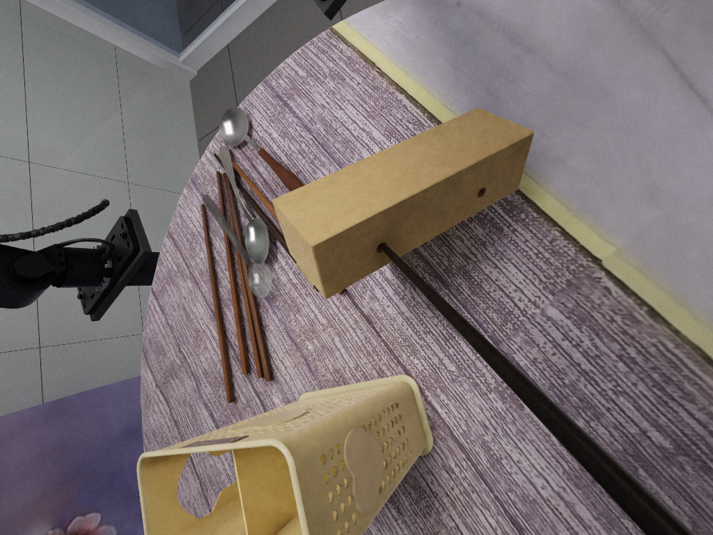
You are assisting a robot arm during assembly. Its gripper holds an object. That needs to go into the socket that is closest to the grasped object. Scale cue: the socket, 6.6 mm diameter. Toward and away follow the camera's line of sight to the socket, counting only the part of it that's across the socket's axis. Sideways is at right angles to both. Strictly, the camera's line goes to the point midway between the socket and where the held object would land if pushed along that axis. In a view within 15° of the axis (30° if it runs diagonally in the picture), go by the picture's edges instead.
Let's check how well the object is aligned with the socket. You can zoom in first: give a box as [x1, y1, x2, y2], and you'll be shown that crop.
[340, 210, 440, 310]
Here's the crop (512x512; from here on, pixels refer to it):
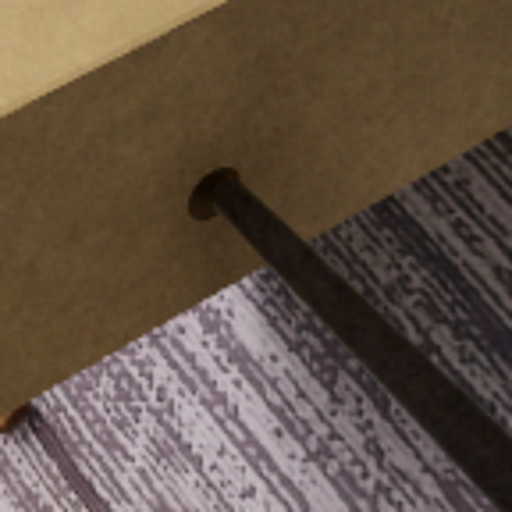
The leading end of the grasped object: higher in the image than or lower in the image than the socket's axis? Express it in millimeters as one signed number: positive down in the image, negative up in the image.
-1.0
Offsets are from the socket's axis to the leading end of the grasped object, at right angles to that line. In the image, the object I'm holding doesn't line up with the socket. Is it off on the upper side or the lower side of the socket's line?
upper
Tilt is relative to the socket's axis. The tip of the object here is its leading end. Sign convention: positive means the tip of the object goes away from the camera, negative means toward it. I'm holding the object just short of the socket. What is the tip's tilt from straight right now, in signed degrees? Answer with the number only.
14
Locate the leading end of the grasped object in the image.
x=226, y=192
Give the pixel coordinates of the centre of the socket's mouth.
x=214, y=194
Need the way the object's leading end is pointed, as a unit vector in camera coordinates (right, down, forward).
[-0.39, -0.50, 0.78]
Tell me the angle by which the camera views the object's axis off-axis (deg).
40°
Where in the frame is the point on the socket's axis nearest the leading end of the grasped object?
x=221, y=201
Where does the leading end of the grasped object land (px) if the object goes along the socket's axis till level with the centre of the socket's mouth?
x=218, y=185
